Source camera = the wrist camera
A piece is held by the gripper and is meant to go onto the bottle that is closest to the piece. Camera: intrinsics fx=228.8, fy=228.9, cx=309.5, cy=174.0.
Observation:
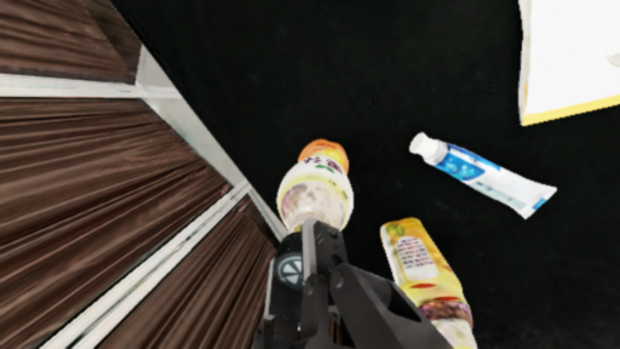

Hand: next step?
Tilt the piece's back end 9° toward the camera, pivoting on its leading end. Move the piece 2 mm toward the camera. Then push it straight on.
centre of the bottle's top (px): [306, 238]
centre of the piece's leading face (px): [304, 251]
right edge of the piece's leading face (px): [330, 257]
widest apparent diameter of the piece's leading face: 52 px
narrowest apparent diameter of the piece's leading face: 37 px
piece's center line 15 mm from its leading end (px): [300, 271]
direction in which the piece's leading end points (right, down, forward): [0.14, -0.45, 0.88]
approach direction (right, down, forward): [0.12, -0.31, 0.94]
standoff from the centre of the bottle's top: 11 mm
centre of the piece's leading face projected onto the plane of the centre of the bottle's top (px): [306, 241]
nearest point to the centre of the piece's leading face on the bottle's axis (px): [304, 248]
